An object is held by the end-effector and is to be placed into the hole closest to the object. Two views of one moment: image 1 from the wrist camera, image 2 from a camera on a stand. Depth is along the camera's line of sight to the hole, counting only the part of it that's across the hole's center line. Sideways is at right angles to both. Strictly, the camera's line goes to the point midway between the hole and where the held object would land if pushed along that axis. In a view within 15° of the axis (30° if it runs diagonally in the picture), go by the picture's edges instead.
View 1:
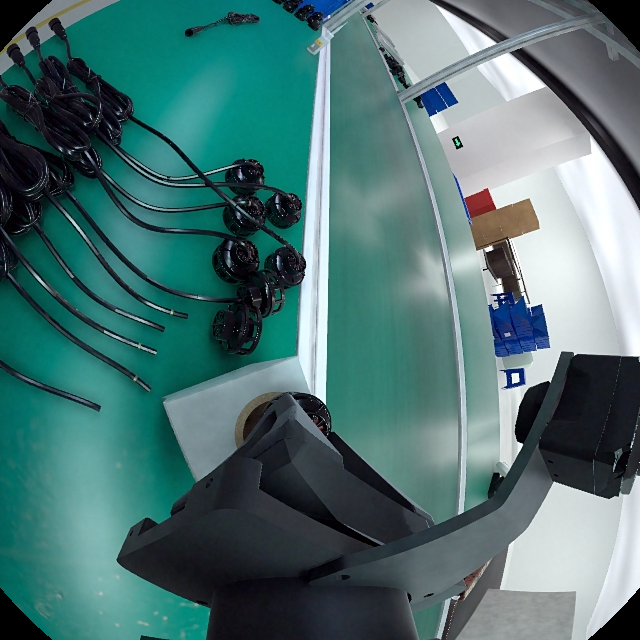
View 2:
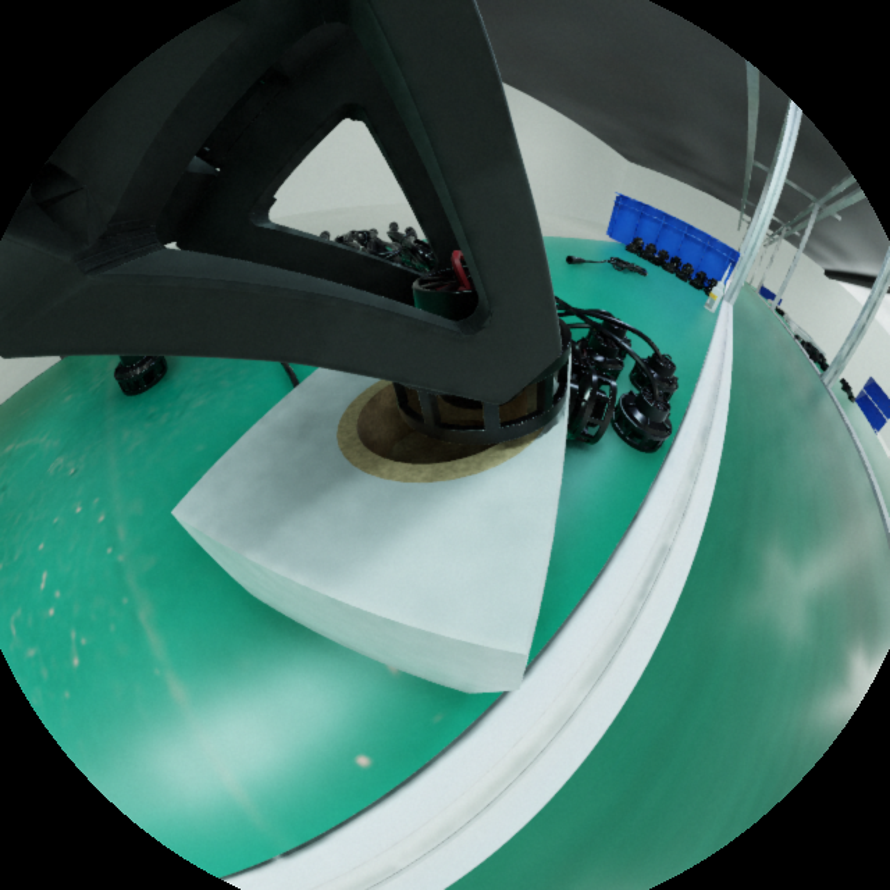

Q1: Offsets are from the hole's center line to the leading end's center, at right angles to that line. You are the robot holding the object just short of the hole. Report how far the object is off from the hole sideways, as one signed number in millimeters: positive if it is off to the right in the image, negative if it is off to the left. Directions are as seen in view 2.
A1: +10.0 mm

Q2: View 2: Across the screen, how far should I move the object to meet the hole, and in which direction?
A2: 10.0 mm to the left

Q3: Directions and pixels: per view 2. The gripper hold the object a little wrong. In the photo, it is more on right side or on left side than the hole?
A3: Right side

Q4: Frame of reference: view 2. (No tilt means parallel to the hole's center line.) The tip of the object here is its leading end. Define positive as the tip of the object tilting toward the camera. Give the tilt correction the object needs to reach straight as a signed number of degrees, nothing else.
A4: 3

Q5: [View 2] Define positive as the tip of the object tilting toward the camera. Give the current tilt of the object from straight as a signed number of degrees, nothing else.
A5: -3
